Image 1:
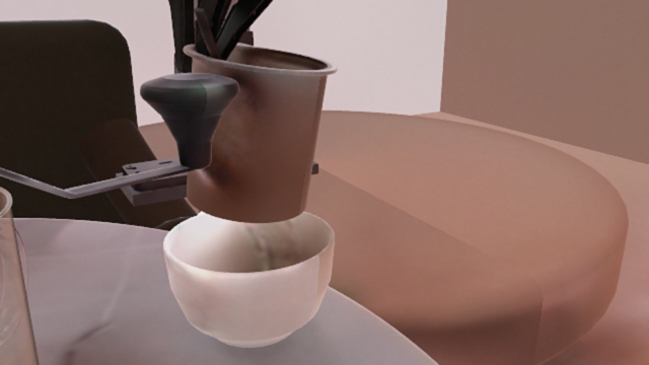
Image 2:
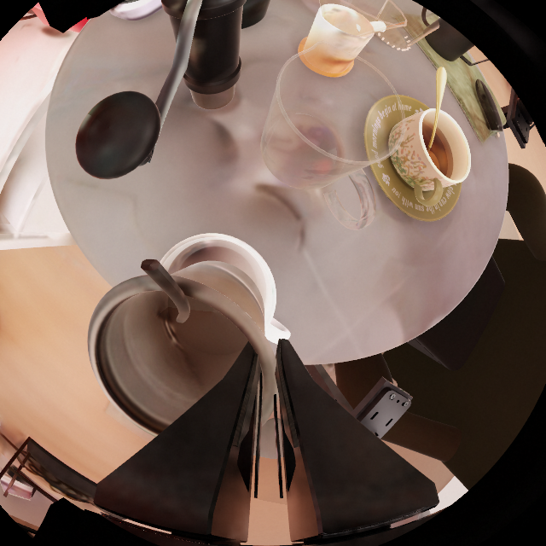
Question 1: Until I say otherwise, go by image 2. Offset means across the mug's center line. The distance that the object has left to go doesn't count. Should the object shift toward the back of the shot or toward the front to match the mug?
Toward the front
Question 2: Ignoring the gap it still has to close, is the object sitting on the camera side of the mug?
No
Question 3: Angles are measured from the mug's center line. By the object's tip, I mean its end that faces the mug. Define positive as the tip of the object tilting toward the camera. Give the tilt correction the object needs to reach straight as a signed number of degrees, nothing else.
-5
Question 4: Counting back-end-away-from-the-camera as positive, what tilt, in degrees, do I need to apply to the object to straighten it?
-5 degrees
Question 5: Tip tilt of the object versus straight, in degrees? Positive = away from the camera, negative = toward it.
-5°
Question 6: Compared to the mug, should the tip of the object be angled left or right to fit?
Left.
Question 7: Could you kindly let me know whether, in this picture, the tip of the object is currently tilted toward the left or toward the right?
The tip is tilted toward the right.
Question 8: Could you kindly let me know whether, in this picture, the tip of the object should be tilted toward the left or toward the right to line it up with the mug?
The tip should be tilted toward the left.
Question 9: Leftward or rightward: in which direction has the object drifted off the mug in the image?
Rightward
